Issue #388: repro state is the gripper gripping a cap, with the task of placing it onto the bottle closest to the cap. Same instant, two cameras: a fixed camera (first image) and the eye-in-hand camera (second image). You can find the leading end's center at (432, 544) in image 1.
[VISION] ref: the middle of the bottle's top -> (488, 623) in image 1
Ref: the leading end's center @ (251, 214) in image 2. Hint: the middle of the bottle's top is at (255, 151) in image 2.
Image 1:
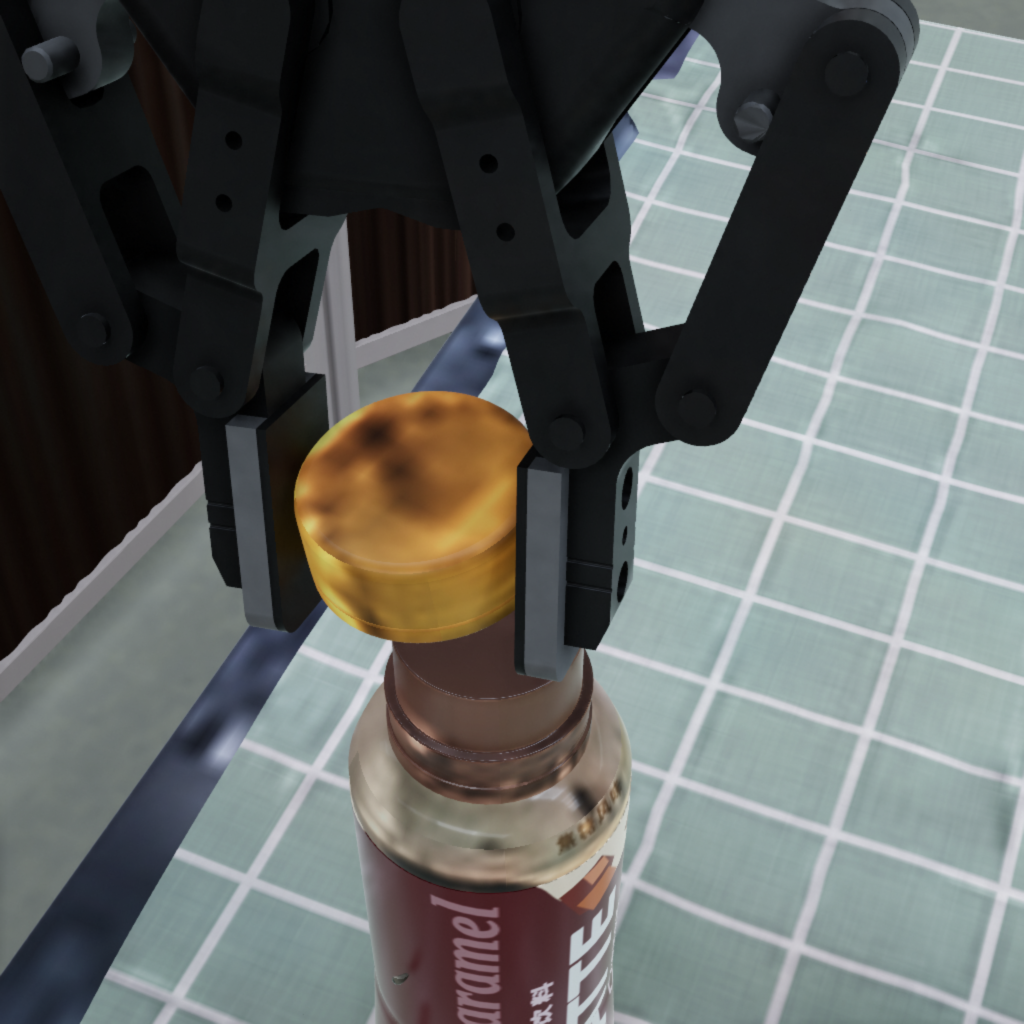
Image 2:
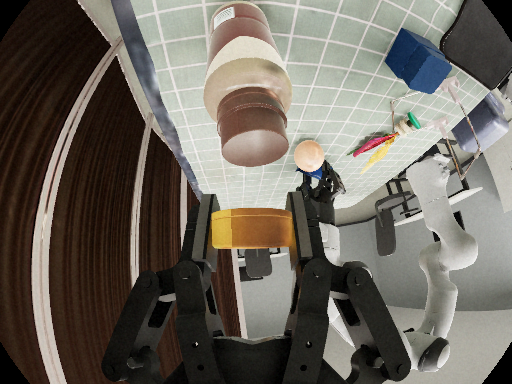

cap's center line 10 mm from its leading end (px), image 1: (423, 503)
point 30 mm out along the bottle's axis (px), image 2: (263, 207)
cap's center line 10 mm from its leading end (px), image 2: (252, 234)
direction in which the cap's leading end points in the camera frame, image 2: [-0.02, -0.96, 0.26]
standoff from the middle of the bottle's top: 3.0 cm
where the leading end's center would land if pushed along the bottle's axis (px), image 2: (245, 163)
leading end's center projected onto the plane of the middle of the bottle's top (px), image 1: (436, 662)
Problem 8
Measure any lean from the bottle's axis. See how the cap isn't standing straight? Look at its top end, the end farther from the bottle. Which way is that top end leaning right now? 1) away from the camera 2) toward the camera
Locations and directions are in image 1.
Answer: 2
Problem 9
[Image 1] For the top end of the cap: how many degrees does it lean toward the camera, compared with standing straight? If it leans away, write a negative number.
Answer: +4°
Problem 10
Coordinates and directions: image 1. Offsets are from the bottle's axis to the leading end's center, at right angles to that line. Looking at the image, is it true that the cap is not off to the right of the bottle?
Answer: Yes
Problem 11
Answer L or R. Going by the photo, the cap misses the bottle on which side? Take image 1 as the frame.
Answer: L
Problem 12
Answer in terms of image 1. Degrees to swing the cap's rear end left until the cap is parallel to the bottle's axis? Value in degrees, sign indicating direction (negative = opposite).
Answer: -7
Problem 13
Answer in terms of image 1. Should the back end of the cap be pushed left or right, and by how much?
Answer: Right, 7°
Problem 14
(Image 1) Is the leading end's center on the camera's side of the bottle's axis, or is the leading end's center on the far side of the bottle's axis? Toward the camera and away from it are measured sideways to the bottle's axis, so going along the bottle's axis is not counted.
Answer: camera's side
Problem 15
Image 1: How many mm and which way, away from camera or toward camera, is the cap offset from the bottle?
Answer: 9 mm toward the camera.
